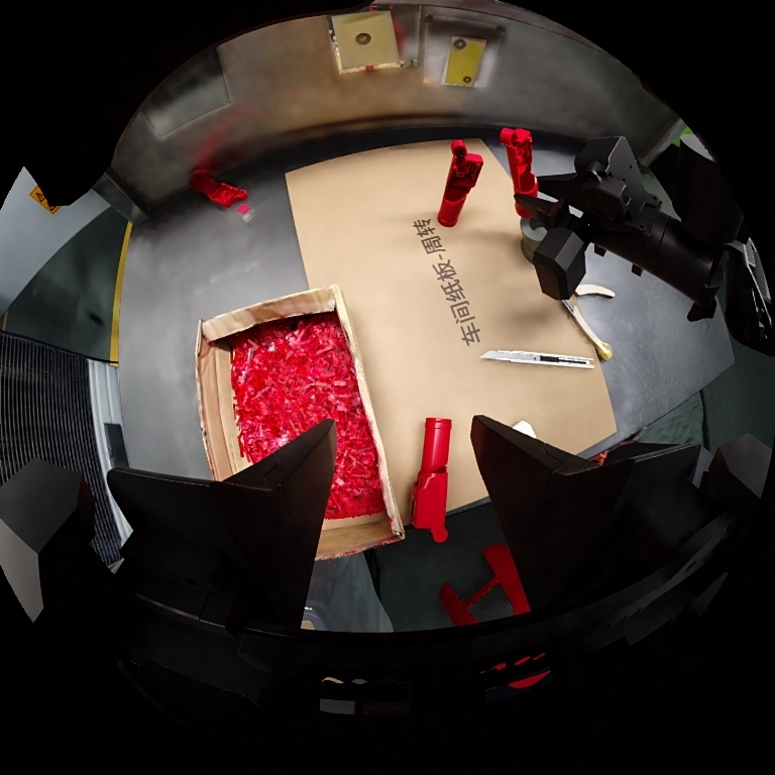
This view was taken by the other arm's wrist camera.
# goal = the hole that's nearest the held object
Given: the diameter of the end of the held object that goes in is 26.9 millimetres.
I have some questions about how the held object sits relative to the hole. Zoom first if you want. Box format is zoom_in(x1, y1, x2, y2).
zoom_in(480, 130, 590, 240)
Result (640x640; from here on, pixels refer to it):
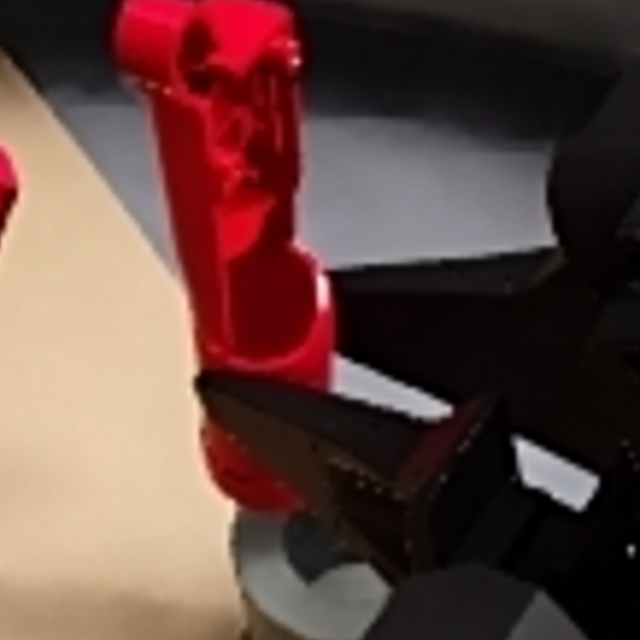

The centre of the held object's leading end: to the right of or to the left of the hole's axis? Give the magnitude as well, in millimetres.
14 mm left

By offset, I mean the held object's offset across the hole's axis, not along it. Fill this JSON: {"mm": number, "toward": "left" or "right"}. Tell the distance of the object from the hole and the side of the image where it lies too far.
{"mm": 14, "toward": "left"}

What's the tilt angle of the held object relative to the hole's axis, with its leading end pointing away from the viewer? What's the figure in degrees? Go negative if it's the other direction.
1

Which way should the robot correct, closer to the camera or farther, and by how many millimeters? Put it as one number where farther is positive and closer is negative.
-13 mm

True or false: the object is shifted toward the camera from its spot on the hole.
False

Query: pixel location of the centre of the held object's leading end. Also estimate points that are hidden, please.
(268, 465)

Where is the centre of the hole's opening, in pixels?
(351, 540)

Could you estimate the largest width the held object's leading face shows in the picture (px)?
129

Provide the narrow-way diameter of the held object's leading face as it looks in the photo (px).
97

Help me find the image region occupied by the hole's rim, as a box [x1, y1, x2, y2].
[281, 485, 422, 599]

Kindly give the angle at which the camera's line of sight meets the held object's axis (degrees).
38

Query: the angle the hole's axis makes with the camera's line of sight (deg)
36

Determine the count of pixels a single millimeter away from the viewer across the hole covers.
4.0

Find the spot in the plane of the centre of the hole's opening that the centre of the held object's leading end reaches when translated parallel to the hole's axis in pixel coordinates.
(275, 496)
